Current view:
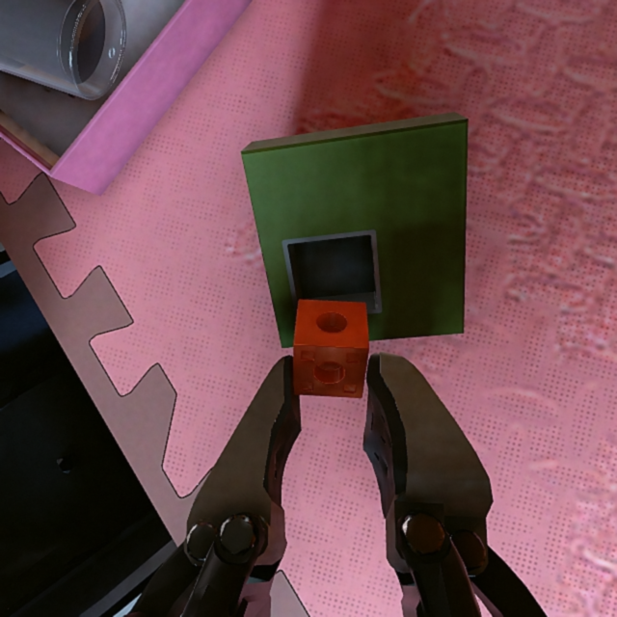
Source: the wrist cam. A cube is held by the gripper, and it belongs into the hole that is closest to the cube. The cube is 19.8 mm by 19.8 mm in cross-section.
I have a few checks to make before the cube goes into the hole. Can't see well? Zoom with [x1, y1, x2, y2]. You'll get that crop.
[210, 180, 470, 440]
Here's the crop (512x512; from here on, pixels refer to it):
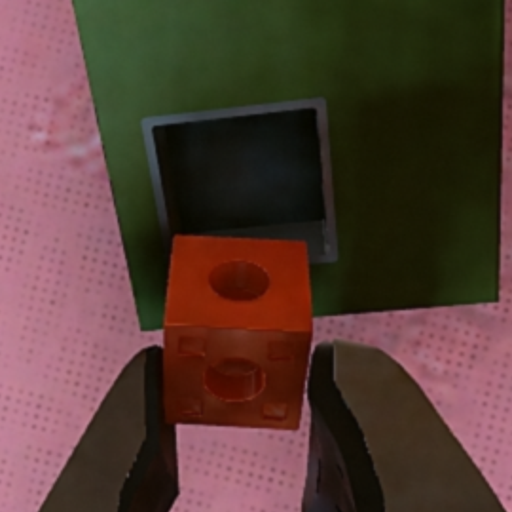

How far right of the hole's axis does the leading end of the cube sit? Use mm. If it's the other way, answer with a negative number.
-0.1

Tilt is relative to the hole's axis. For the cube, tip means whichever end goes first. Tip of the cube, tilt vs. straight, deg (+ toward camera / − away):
9°

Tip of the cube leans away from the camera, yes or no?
No

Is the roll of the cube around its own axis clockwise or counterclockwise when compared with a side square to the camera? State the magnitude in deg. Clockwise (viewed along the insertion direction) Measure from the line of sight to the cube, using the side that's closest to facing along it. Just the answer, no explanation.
2 degrees clockwise

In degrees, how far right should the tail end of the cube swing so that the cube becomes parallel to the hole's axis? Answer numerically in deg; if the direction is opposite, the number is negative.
-1

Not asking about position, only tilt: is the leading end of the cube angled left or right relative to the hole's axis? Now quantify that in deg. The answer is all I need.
1 degree left

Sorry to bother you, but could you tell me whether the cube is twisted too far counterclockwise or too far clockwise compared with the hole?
Clockwise

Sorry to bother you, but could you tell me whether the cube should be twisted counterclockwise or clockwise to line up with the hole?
Counterclockwise

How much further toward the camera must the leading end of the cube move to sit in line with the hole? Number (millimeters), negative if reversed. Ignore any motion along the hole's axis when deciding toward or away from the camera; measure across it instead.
14.5

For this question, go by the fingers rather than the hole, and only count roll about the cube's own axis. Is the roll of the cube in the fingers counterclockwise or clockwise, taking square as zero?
Clockwise
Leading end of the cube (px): [236, 287]
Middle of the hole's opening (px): [242, 192]
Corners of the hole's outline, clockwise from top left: [151, 126], [316, 107], [329, 254], [176, 268]
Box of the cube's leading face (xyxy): [172, 233, 306, 337]
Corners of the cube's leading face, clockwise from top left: [173, 233], [306, 240], [294, 337], [172, 330]
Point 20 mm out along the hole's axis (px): [239, 257]
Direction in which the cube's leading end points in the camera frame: [0.05, -0.62, 0.78]
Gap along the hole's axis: 3.7 mm
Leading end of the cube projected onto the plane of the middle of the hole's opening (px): [237, 275]
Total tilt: 9 degrees
